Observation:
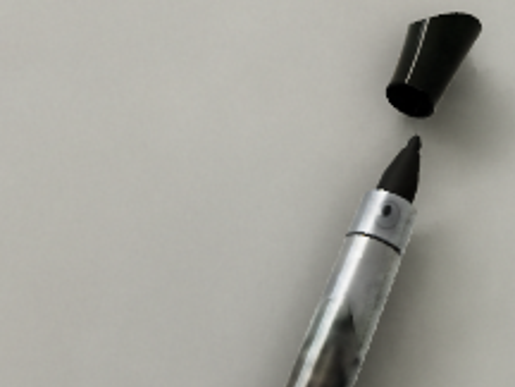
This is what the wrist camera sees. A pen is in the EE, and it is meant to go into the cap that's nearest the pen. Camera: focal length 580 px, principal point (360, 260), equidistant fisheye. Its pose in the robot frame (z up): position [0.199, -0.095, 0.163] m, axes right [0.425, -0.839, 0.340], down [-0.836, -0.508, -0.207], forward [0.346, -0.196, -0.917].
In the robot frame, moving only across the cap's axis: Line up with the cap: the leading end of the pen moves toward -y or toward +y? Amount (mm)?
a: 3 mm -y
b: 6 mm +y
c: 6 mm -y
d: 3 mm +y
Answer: b
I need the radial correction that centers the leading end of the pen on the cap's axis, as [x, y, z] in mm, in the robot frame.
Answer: [0.1, 6.3, -3.6]
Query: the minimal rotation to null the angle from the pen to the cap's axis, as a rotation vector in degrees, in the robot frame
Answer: [0, -1, -5]
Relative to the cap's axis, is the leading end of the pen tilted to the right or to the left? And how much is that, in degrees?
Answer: left, 5.1 degrees
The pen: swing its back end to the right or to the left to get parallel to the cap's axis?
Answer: left
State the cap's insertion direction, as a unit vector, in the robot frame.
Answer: [1.00, 0.00, 0.02]
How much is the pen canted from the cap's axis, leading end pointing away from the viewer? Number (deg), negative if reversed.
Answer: 0.0
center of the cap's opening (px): (409, 100)
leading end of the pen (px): (417, 135)
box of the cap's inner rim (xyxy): [388, 83, 431, 116]
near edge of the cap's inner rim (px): (415, 88)
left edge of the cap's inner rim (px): (389, 89)
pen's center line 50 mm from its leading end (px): (354, 295)
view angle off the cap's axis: 54.4 degrees
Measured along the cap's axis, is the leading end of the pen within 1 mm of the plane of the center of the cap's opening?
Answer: no
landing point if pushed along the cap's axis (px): (432, 107)
